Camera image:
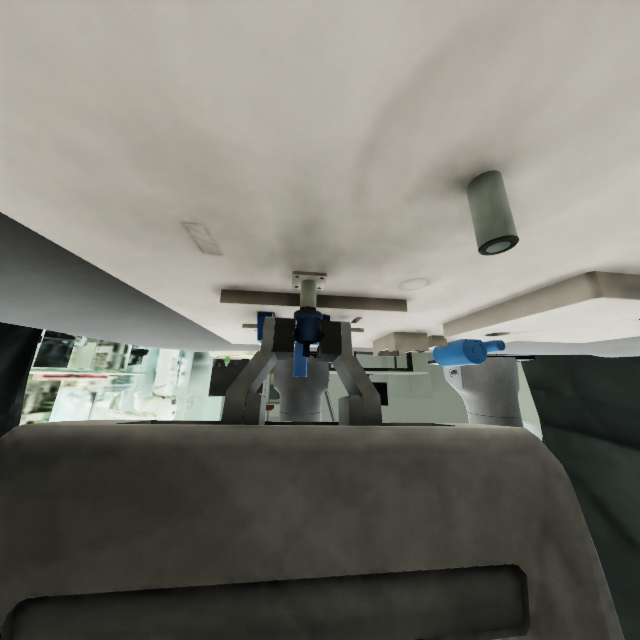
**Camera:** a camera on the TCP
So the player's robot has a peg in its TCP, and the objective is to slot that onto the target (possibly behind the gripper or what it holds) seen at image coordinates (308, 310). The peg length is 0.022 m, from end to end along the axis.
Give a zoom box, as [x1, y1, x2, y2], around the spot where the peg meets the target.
[270, 280, 370, 380]
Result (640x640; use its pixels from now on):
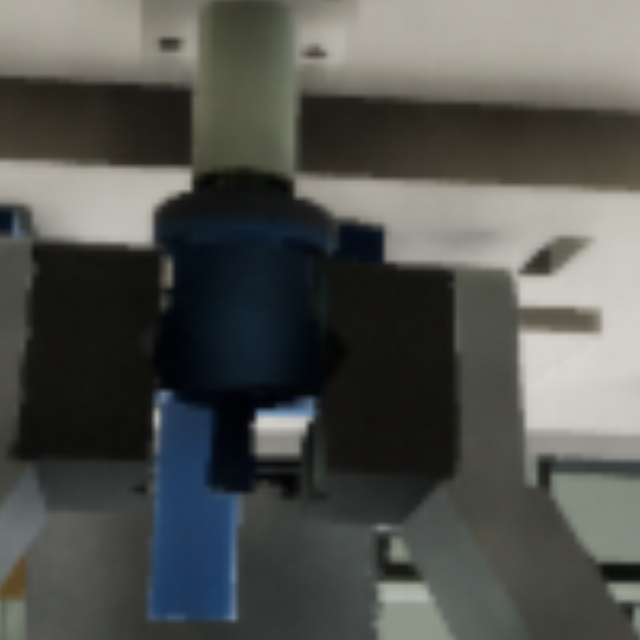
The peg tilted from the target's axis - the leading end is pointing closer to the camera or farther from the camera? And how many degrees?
Closer, 2°
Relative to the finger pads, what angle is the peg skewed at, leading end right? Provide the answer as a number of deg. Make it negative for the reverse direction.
0
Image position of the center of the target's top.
(243, 192)
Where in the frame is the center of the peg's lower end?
(245, 212)
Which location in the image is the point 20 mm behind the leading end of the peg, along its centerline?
(232, 465)
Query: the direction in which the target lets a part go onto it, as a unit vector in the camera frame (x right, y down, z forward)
[0.01, -0.97, 0.26]
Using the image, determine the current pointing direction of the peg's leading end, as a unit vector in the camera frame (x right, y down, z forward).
[0.04, -0.97, 0.23]
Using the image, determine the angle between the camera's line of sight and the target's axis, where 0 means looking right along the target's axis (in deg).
72°
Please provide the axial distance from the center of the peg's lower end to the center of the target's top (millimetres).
1.5 mm
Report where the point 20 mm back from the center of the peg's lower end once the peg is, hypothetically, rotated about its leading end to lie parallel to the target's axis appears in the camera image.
(238, 465)
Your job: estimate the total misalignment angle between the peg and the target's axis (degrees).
2°
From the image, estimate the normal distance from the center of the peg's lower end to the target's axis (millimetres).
0.6 mm
